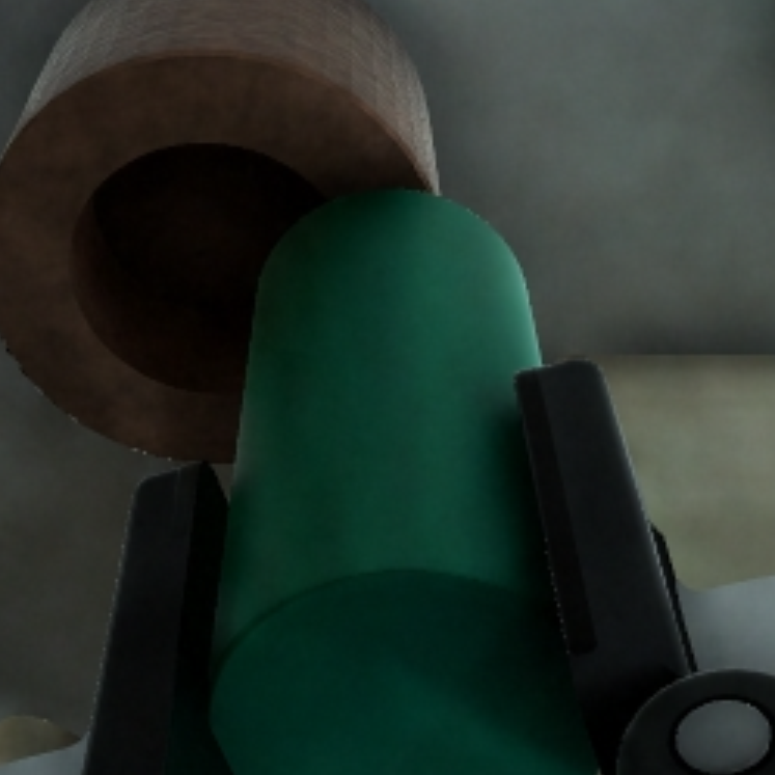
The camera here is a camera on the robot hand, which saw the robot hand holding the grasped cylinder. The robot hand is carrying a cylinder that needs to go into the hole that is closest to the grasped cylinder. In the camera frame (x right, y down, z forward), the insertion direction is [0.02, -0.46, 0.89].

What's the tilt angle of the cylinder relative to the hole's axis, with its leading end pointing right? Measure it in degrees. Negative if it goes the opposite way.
0
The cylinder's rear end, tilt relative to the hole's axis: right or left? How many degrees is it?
0 degrees
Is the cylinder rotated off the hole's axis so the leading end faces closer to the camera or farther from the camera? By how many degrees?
0 degrees
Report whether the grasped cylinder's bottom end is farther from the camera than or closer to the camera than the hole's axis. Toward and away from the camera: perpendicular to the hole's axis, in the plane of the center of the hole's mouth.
farther
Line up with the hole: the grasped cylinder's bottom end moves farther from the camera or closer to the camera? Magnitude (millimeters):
closer, 3.2 mm
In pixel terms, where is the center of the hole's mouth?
(211, 273)
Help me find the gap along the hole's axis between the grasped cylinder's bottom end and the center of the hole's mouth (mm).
0.4 mm
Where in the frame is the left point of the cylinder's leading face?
(255, 303)
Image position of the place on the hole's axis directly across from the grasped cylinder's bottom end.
(211, 275)
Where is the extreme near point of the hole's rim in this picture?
(212, 141)
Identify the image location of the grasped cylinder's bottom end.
(391, 309)
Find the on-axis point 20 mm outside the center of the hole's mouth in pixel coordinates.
(196, 376)
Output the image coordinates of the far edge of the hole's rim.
(211, 395)
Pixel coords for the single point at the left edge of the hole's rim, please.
(68, 268)
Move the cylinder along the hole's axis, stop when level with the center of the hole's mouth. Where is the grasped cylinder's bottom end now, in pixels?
(391, 307)
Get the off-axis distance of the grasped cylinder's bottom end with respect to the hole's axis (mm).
19.2 mm
